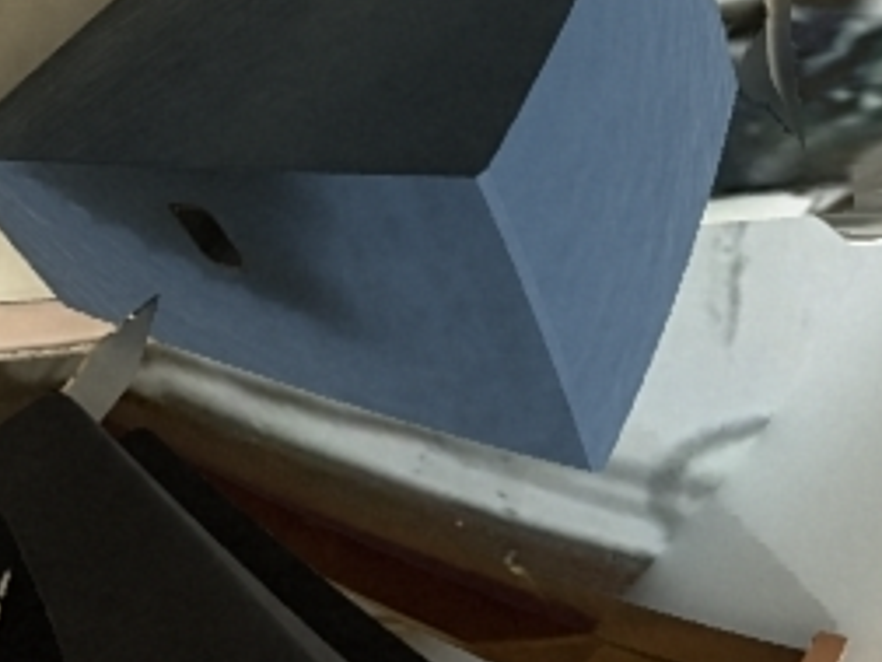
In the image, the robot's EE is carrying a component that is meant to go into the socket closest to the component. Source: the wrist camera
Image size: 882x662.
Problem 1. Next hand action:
Swing the component's back end 6.1° left, pivoting on its leading end. Roll it 2.4° counterclockwise, as seen from its back end. Shift the component 0.6 cm toward the camera. Then guide it straight in.
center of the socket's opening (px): (208, 237)
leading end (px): (158, 295)
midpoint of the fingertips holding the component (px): (53, 451)
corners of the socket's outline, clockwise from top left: (170, 207), (206, 211), (246, 268), (210, 261)
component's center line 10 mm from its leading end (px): (104, 370)
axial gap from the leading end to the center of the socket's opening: 0.6 cm
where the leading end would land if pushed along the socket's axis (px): (195, 253)
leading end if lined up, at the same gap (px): (169, 282)
